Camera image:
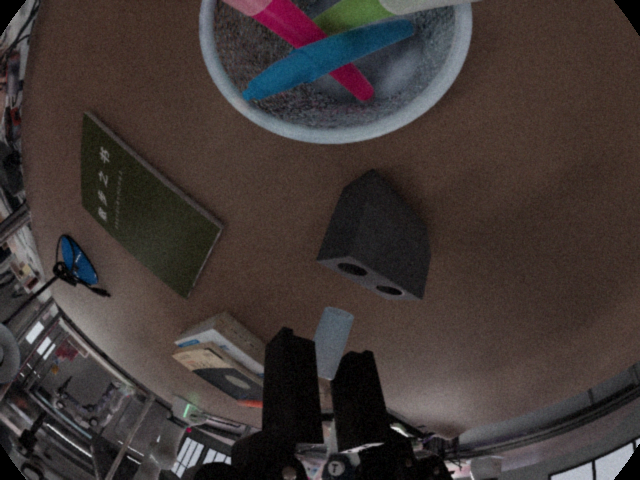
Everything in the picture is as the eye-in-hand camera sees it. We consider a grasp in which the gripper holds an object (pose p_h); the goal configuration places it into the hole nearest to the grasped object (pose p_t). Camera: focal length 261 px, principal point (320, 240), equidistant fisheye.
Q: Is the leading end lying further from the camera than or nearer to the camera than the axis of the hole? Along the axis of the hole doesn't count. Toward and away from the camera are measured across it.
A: Nearer
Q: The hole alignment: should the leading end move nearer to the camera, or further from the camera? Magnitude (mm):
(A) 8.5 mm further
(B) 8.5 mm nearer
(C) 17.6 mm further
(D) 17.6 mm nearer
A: A
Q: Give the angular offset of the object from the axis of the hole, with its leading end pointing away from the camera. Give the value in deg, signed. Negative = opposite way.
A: 6
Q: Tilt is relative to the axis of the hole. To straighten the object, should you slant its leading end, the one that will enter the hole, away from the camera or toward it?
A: toward
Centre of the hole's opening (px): (352, 269)
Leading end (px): (339, 313)
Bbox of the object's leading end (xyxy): [324, 306, 353, 318]
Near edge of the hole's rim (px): (353, 264)
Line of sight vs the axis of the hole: 72°
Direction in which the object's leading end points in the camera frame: [0.33, -0.82, 0.46]
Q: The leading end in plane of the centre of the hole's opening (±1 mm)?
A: No
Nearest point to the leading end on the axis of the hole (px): (338, 315)
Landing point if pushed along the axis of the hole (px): (354, 264)
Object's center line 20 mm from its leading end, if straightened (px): (326, 351)
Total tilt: 6°
